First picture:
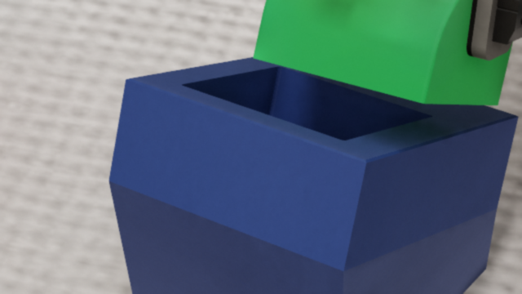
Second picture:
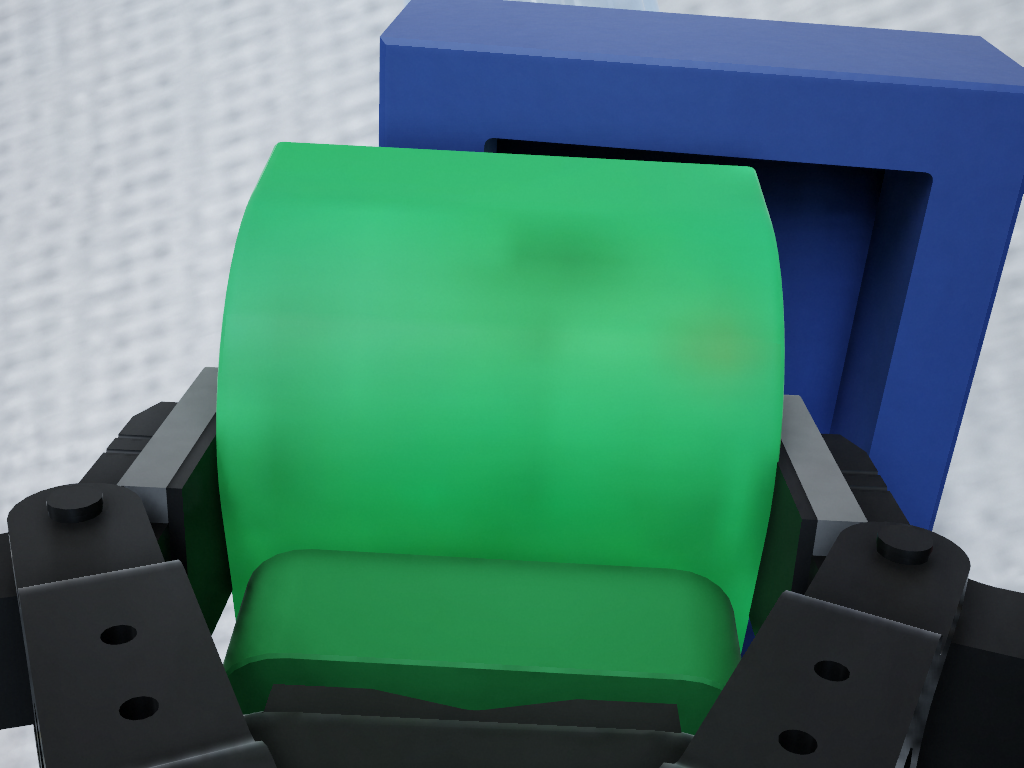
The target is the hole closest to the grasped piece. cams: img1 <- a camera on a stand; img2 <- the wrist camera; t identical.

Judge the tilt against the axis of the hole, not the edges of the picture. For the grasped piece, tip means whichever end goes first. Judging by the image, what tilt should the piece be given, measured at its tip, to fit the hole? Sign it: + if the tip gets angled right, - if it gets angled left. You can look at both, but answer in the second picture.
2°
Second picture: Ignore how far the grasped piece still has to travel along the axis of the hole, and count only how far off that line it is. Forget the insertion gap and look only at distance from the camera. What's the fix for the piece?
Move it away from the camera.
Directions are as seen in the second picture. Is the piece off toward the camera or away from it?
toward
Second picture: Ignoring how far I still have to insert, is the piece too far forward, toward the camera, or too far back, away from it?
It's too far forward.
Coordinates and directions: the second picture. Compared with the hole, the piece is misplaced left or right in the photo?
Left
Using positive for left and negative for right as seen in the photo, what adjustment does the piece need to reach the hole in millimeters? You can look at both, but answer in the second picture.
-25.8 mm
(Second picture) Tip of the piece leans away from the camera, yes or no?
No
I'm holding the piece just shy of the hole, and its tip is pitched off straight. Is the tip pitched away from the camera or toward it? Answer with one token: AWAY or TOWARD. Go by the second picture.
TOWARD
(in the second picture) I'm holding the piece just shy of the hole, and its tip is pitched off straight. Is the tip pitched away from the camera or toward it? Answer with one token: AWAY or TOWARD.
TOWARD
